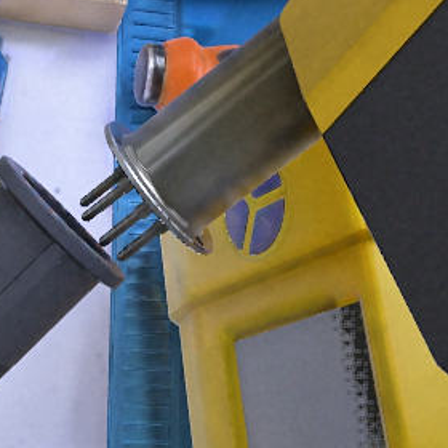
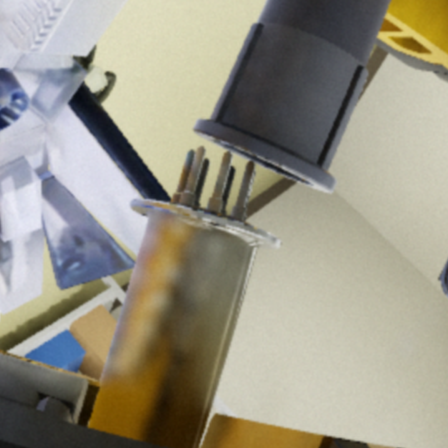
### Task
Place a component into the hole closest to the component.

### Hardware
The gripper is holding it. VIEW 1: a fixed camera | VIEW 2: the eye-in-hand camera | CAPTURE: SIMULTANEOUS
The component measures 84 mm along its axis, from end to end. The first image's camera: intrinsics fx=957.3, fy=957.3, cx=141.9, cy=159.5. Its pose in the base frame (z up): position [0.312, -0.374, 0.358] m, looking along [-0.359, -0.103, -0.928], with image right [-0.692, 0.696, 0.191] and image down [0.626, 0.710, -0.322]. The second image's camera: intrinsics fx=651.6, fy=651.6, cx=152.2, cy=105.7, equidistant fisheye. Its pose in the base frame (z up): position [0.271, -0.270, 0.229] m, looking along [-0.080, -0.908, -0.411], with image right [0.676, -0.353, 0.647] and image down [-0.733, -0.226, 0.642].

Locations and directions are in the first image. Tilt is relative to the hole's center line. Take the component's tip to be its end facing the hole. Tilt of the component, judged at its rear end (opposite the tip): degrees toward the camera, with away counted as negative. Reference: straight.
12.7°
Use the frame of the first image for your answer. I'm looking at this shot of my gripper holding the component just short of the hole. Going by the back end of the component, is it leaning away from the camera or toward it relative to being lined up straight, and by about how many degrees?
Toward the camera, 12.7°
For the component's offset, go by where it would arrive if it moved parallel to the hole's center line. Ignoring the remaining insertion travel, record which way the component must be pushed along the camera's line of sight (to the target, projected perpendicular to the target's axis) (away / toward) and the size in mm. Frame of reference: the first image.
Toward, 5 mm
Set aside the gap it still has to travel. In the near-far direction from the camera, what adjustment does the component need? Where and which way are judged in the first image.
Move it nearer the camera.
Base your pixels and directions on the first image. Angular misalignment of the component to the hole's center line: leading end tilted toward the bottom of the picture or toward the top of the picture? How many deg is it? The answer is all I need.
Up, 5.7 deg
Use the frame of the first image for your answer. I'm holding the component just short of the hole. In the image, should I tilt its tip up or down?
Down
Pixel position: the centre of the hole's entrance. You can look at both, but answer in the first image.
[65, 216]
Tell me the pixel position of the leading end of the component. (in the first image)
[102, 232]
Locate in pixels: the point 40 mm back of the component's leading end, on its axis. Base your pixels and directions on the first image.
[281, 91]
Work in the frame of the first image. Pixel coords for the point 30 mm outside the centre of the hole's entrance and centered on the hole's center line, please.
[189, 95]
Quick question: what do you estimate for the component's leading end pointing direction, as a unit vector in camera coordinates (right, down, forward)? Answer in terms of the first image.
[-0.77, 0.61, 0.19]
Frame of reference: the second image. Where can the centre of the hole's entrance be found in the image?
[262, 162]
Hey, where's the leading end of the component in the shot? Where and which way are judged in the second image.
[224, 157]
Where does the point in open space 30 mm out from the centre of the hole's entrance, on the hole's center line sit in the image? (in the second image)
[196, 301]
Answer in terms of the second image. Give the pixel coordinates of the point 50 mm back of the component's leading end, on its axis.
[149, 415]
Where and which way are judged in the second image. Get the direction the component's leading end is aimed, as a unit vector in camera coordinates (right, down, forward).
[0.28, -0.93, 0.25]
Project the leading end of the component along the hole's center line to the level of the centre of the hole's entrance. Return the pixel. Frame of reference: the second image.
[229, 146]
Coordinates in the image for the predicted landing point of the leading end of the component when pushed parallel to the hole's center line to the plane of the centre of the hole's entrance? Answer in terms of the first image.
[92, 241]
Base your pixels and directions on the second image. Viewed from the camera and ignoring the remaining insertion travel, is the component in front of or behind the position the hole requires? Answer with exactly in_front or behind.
in_front
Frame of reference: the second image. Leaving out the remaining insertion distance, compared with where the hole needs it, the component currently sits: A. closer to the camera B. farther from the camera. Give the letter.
A
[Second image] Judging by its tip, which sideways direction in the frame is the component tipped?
Left
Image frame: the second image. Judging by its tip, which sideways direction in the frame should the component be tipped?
Right
